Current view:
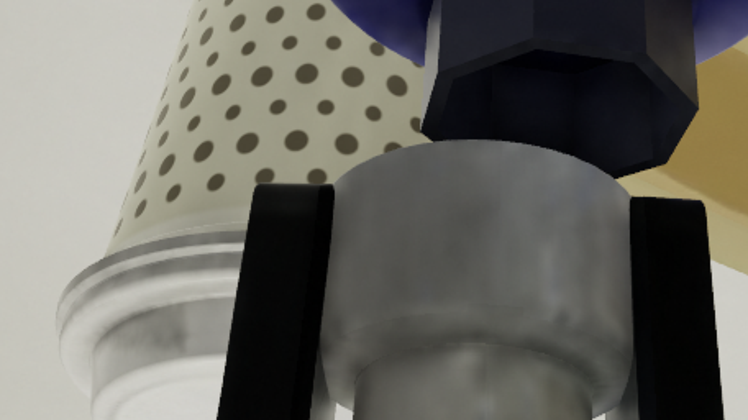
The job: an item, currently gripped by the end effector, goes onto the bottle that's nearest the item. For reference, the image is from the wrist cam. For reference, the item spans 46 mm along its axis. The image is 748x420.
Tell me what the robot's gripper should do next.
Move the item 7 mm right and 13 mm toward the camera. Then push it straight on.
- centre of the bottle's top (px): (557, 120)
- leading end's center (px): (480, 221)
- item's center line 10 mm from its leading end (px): (476, 323)
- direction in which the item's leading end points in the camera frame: [0.02, -0.81, 0.58]
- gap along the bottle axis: 3 mm
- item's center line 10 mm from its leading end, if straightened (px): (476, 324)
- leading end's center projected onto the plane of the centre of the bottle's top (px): (480, 195)
